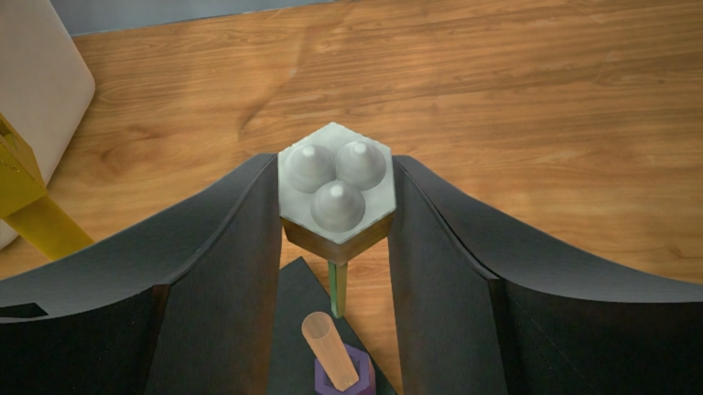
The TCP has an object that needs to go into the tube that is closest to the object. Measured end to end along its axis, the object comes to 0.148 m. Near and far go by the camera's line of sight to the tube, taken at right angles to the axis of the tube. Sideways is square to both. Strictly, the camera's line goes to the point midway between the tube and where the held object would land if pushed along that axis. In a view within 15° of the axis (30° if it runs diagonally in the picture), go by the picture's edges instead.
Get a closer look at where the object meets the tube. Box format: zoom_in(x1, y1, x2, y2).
zoom_in(270, 230, 400, 360)
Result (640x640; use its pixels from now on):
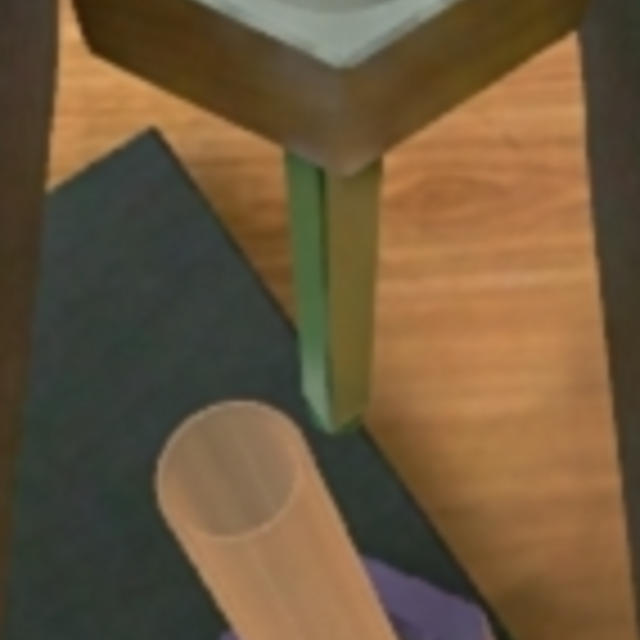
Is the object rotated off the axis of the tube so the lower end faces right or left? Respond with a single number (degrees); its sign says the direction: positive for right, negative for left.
-2.6
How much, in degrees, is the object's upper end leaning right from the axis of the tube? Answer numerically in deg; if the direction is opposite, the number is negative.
2.6
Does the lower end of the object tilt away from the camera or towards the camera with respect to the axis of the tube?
away
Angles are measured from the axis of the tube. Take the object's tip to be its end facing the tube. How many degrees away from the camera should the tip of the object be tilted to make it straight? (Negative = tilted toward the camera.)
-18.9°
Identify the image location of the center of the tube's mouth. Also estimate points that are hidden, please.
[231, 472]
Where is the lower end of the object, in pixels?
[337, 409]
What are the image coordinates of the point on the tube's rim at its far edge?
[206, 418]
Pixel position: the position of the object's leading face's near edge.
[349, 433]
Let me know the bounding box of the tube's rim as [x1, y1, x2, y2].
[167, 411, 296, 535]
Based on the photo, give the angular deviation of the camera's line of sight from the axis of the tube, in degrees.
26.7 degrees
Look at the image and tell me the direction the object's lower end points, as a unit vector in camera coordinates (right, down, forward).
[-0.02, 0.35, 0.94]
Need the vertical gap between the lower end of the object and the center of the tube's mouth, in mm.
1.1 mm
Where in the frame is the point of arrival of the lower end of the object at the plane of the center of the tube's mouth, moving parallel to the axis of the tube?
[340, 415]
